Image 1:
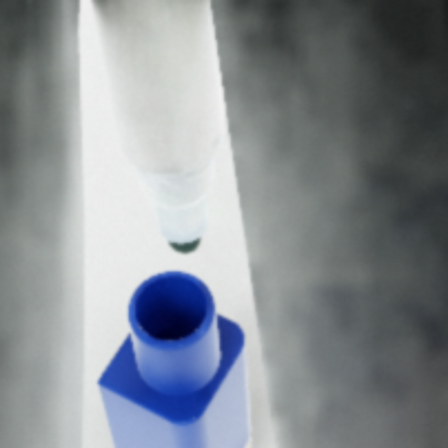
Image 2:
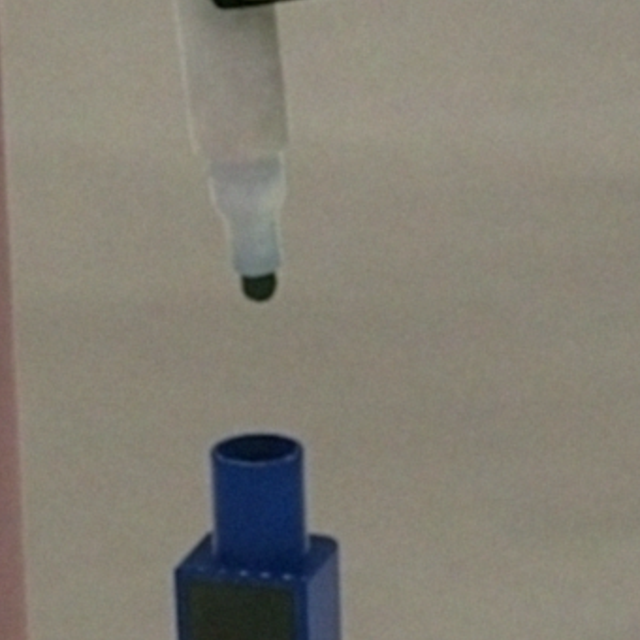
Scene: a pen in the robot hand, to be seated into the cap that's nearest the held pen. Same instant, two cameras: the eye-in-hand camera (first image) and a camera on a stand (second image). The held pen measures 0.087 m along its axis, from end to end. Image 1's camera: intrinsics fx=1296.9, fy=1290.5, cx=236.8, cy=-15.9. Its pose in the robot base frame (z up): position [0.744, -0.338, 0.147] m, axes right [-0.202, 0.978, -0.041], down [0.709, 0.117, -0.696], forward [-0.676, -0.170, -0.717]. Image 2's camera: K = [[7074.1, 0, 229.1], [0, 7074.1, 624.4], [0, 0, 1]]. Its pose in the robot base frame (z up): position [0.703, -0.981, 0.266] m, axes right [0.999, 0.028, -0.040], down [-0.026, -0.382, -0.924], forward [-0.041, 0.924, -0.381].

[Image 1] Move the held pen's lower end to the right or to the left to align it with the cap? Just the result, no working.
Left

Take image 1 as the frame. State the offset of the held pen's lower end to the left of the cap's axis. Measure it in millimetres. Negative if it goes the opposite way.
-2.3

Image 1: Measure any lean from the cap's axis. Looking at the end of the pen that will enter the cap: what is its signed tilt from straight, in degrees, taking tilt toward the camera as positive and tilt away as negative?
5°

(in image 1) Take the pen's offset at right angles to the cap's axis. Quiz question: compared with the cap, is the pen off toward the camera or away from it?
Toward it

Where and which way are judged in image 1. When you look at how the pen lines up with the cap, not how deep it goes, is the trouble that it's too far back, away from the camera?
No

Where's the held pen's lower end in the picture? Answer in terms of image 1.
[186, 246]

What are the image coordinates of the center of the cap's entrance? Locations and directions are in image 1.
[171, 307]

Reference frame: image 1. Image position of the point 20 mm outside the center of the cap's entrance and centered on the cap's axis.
[154, 195]

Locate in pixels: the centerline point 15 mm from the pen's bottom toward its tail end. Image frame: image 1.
[171, 140]

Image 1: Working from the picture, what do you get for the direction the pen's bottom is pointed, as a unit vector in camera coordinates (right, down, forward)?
[0.06, 0.75, 0.66]

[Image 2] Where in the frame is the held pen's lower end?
[261, 301]

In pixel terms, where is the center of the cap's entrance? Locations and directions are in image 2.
[256, 448]

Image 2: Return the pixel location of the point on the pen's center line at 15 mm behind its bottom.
[242, 151]

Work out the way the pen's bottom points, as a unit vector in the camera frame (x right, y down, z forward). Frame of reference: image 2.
[0.12, 0.91, 0.41]

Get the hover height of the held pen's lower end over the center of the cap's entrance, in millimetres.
13.5 mm

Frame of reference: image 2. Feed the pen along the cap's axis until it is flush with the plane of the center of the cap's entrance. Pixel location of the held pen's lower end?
[266, 437]

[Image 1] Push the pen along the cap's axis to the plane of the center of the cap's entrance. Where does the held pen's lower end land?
[195, 319]

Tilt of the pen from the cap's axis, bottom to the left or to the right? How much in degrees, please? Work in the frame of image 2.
Right, 4°

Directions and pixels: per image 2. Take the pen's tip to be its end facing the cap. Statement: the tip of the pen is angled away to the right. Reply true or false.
true

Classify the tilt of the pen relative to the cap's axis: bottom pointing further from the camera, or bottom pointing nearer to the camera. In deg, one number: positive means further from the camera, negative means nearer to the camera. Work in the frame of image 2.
2

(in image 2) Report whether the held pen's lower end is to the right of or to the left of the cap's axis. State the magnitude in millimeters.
Right, 1.0 mm
